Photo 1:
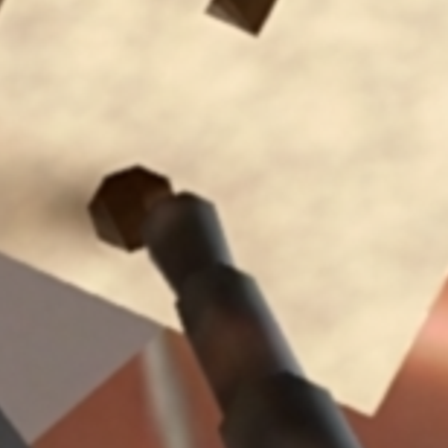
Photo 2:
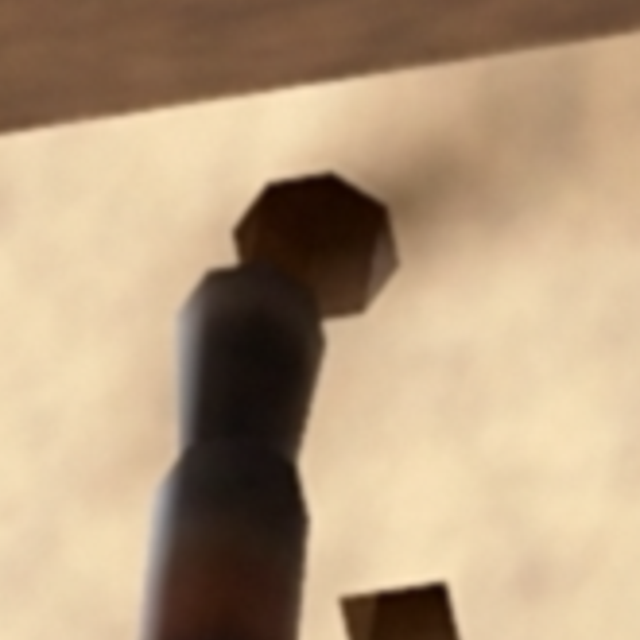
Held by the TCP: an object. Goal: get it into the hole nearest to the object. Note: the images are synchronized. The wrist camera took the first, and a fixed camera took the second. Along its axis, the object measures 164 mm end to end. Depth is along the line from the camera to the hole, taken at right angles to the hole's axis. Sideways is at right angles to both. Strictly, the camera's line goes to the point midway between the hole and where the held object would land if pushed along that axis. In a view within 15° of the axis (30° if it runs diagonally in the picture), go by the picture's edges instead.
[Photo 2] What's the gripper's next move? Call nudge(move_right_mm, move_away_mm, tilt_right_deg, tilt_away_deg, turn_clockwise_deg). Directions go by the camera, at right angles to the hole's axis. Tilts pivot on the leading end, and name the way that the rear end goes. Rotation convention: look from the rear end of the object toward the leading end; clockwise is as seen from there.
nudge(2.3, -2.2, -2, 0, 0)
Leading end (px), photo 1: (179,226)
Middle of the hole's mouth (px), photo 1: (133,208)
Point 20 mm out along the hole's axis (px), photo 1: (176,290)
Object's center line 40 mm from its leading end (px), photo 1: (263,395)
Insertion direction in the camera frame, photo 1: [-0.17, -0.24, 0.95]
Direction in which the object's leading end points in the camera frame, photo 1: [-0.15, -0.23, 0.96]
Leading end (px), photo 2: (252,319)
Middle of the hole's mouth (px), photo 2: (315,247)
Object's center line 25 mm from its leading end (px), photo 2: (227,554)
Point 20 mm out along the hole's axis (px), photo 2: (282,432)
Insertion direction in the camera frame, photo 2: [0.11, -0.42, 0.90]
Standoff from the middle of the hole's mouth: 4.2 mm
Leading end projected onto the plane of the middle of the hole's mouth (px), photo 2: (259,281)
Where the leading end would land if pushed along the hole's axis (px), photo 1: (170,210)
